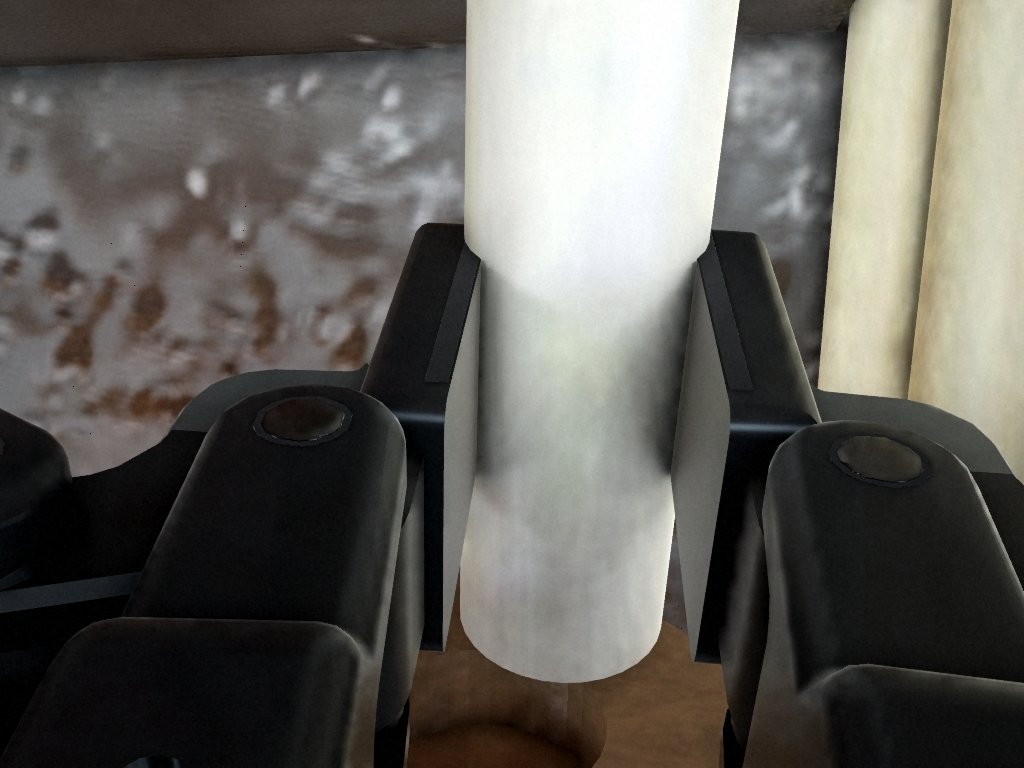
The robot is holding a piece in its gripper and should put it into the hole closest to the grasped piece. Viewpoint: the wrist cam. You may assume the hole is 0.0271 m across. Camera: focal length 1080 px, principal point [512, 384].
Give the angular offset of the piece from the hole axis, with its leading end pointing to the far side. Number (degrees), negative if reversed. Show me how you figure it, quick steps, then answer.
If it were straight, the piece would be seen about 57° from end-on
It's seen about 50° from end-on
Its tail end leans 57 - 50 = 7° to the near side, so its leading end points to the far side
=> 7
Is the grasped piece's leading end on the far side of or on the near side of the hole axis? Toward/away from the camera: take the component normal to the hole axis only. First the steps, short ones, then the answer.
Leading end at [560, 614], hole at [486, 720]
Gap along the axis ≈ 12.7 mm
Pushed straight in, it lands at [555, 709]
Its miss has a component of 14.4 px to the far side
Scale that way ≈ 5.66 px/mm
Offset = 14.4 / 5.66 = 2.5 mm
=> Far side
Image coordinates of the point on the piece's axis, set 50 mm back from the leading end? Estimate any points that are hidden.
[589, 175]
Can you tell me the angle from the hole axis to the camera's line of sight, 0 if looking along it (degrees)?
52 degrees
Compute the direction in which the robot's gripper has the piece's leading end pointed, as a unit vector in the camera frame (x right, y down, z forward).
[-0.03, 0.88, 0.47]
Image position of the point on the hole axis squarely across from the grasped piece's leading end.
[488, 624]
